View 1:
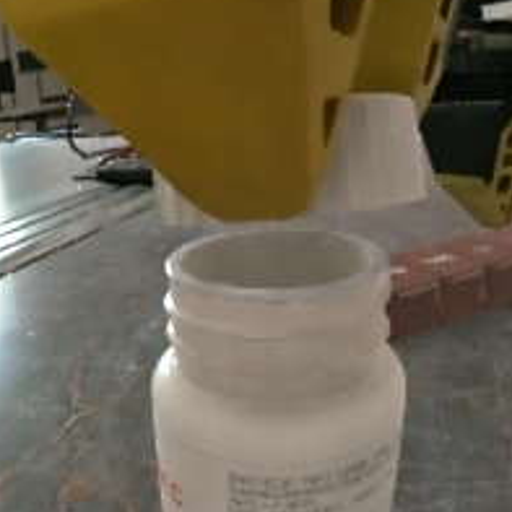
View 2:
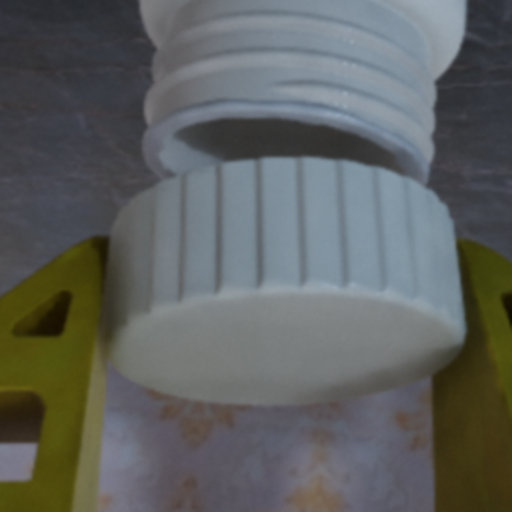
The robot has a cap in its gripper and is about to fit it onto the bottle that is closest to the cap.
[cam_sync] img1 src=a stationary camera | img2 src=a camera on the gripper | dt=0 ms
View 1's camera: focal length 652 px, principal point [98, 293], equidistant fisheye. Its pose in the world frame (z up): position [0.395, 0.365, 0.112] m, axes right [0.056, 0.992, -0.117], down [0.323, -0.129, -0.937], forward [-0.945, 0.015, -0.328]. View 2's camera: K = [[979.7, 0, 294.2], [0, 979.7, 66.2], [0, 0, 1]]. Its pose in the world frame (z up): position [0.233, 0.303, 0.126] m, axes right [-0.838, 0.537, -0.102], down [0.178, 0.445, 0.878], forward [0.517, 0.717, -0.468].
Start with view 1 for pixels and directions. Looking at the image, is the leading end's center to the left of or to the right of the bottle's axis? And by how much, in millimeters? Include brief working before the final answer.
Leading end at [292, 207], bottle at [276, 255]
Gap along the axis ≈ 7.7 mm
Pushed straight on, it lands at [294, 254]
Its miss has a component of 17.7 px to the right
Scale that way ≈ 6.24 px/mm
Offset = 17.7 / 6.24 = 2.8 mm
Answer: right, 2.8 mm
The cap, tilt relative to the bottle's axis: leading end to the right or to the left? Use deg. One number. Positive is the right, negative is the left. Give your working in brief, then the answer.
Leading end at [292, 207]
10 mm back along its center line: [284, 143]
If it were straight, that would be at [289, 143]
The difference has a component of 4.6 px to the left
At about 6.46 px/mm, that's 4.6 / 6.46 = 0.7 mm
Its rear end leans asin(0.7 / 10) = 4° that way, so its leading end points to the right
Answer: 4
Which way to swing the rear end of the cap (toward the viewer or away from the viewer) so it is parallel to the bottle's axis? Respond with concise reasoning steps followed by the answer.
If it were straight, the cap would be seen about 77° from end-on
It's seen about 86° from end-on
Its rear end leans 86 - 77 = 9° away from the viewer, so its leading end points toward the viewer
Answer: toward
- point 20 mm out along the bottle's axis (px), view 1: [269, 129]
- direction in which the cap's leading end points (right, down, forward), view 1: [0.14, 0.98, 0.16]
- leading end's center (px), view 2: [282, 238]
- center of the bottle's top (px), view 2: [283, 171]
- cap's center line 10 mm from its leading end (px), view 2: [284, 317]
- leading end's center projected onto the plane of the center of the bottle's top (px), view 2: [289, 180]
